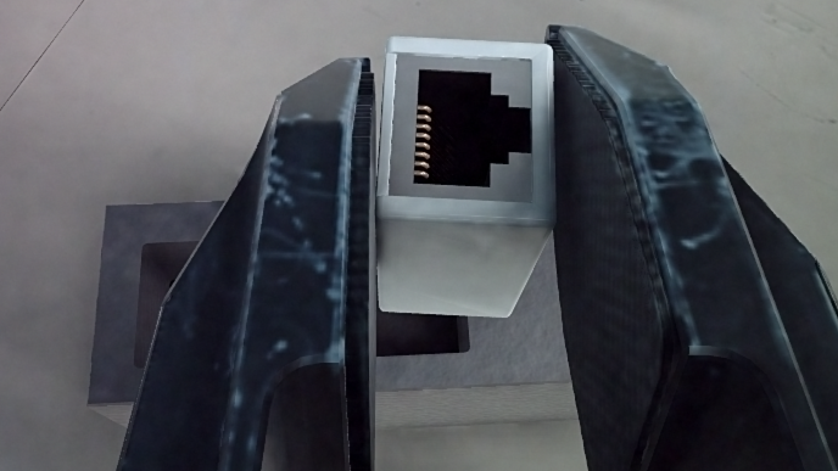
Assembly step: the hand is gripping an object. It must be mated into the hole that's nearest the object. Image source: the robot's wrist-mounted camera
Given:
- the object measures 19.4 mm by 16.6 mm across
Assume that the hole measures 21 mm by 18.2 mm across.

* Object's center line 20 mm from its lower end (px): (457, 184)
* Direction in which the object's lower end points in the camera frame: [-0.02, 0.41, 0.91]
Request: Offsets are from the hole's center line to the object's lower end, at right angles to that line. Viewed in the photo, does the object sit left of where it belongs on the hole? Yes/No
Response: No
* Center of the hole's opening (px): (410, 291)
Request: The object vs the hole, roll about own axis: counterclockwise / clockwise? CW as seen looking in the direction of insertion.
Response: Clockwise
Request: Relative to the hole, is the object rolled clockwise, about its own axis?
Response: Yes
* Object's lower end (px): (446, 242)
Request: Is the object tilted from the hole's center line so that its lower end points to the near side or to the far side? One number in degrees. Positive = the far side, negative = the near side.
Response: +1
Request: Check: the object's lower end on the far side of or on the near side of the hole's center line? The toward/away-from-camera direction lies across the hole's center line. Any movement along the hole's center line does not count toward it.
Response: Near side
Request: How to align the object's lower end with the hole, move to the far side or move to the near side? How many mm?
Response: Far side, 3 mm
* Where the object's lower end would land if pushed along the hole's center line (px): (434, 310)
